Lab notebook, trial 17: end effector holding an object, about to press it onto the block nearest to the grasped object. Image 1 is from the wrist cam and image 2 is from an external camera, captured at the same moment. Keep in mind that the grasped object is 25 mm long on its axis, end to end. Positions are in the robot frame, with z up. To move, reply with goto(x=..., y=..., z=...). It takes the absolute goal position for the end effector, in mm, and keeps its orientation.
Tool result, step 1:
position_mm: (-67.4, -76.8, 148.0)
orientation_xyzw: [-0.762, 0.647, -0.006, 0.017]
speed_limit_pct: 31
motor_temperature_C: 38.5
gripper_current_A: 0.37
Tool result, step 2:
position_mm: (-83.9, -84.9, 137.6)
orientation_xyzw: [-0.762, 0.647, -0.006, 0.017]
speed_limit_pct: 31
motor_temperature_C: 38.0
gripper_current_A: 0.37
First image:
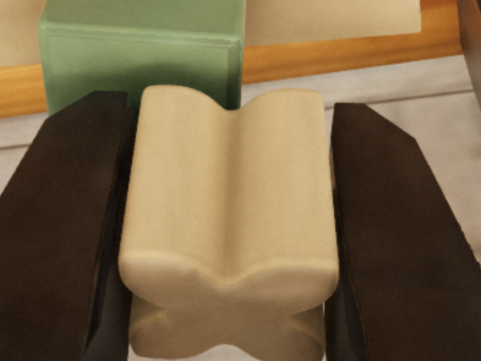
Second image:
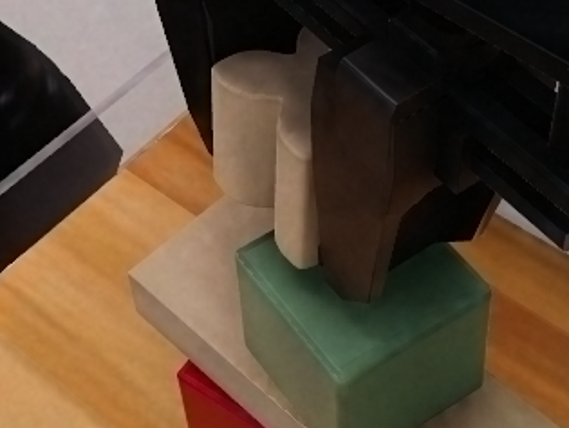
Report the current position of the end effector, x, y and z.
(-83.9, -84.9, 137.6)

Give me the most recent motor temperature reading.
38.0 C

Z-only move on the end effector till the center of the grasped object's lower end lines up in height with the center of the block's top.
goto(x=-83.9, y=-84.9, z=134.6)

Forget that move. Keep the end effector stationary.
goto(x=-83.9, y=-84.9, z=137.6)
